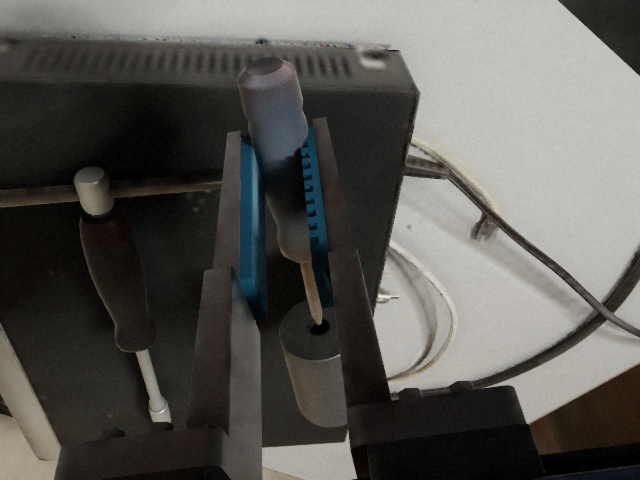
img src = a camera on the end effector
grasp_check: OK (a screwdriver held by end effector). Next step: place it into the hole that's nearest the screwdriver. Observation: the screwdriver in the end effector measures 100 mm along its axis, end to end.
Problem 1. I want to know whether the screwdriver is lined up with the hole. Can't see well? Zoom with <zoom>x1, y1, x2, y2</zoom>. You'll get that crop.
<zoom>250, 280, 350, 380</zoom>
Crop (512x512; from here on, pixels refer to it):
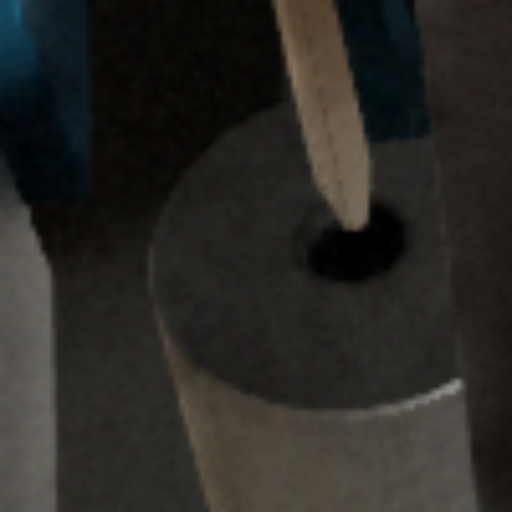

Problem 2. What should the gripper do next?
Shift the screwdriver 2 mm away from the camera. Then guide it straight in.

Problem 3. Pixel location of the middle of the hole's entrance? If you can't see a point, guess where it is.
(352, 240)

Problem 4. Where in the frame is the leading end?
(354, 222)

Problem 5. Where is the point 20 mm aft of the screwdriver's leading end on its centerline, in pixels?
(313, 36)

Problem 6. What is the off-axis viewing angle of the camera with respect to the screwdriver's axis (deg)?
38 degrees

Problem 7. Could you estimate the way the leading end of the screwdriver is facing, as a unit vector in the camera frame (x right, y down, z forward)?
[0.13, 0.71, 0.69]

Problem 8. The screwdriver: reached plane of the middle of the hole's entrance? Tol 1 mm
No

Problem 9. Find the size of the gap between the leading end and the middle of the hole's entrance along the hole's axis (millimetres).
5 mm

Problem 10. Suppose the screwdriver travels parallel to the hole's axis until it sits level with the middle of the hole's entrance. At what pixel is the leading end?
(362, 264)
